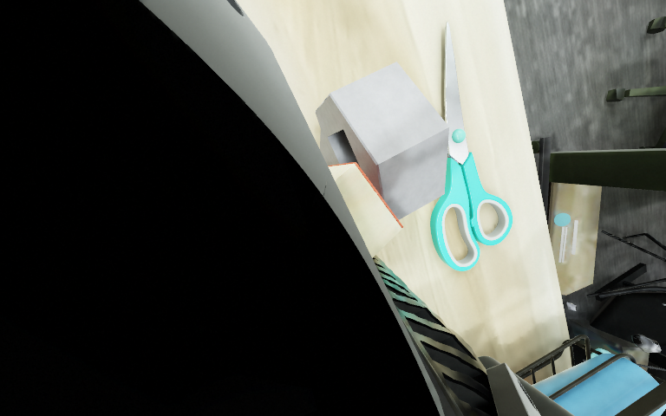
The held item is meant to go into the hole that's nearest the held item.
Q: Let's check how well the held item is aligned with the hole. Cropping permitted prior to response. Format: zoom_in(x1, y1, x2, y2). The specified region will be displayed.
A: zoom_in(240, 0, 550, 310)
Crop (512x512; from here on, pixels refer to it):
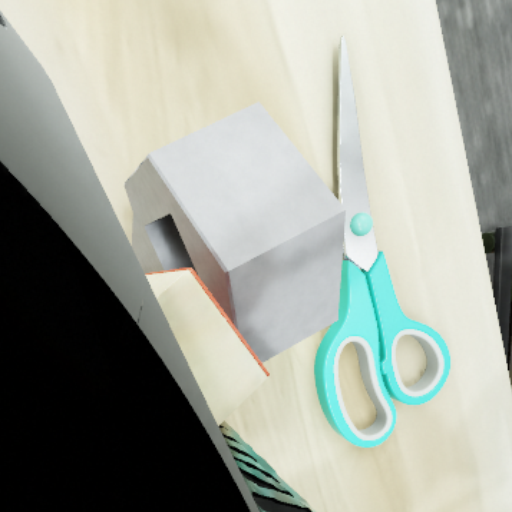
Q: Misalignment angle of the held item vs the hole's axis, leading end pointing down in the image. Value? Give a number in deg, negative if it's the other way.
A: -13.6
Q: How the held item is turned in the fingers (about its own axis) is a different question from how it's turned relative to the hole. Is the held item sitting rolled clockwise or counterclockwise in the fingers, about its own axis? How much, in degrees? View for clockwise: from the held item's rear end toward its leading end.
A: 0.0°
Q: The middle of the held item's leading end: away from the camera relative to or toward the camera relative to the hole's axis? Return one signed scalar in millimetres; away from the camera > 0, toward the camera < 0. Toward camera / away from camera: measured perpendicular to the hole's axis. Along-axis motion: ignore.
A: -22.9
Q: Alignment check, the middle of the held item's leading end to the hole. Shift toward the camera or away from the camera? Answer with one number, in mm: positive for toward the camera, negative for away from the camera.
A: -22.9
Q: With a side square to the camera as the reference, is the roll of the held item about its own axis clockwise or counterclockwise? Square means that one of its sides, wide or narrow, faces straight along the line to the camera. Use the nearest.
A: Clockwise
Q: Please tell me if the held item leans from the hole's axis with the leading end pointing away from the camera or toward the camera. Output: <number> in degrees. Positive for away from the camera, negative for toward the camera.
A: 3.3
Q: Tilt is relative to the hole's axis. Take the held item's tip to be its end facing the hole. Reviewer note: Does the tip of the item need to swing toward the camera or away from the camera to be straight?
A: The tip needs to swing 3.3° toward the camera.
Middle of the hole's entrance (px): x=178, y=271
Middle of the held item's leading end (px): x=202, y=319
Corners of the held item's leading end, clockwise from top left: x=146, y=272, x=191, y=266, x=271, y=375, x=210, y=355
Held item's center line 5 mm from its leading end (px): x=187, y=333
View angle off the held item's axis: 73.5°
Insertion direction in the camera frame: [0.87, -0.47, 0.13]
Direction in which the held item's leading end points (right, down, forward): [0.73, -0.66, 0.16]
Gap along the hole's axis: 6.2 mm
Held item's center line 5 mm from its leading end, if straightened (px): x=184, y=329
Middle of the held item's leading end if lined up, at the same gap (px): x=159, y=281
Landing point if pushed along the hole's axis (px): x=225, y=307
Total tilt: 14.0°
